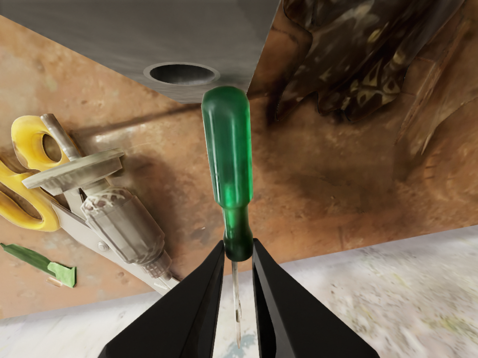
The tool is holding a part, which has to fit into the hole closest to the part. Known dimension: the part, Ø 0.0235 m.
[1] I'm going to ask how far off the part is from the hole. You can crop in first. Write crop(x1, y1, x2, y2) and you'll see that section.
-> crop(120, 30, 330, 240)
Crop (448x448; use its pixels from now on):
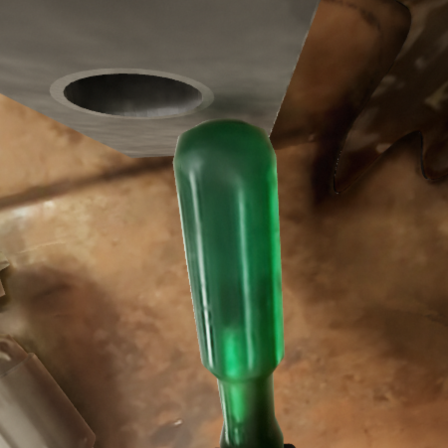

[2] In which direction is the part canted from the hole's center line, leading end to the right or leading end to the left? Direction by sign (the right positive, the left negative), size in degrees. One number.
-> -1.1
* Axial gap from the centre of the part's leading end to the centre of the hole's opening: 3.1 mm

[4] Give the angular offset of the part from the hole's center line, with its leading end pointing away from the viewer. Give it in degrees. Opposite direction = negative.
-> -0.7
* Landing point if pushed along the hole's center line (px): [220, 105]
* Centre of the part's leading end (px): [221, 121]

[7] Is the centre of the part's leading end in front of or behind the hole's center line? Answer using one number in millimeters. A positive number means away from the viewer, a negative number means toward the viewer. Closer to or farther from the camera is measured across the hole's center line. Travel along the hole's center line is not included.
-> 4.8

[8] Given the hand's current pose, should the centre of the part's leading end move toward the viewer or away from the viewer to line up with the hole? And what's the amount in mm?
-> 4.8 mm toward
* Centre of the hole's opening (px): [137, 99]
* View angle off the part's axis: 78.0°
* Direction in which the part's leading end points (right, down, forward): [-0.07, -0.95, -0.31]
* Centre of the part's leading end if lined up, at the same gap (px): [139, 116]
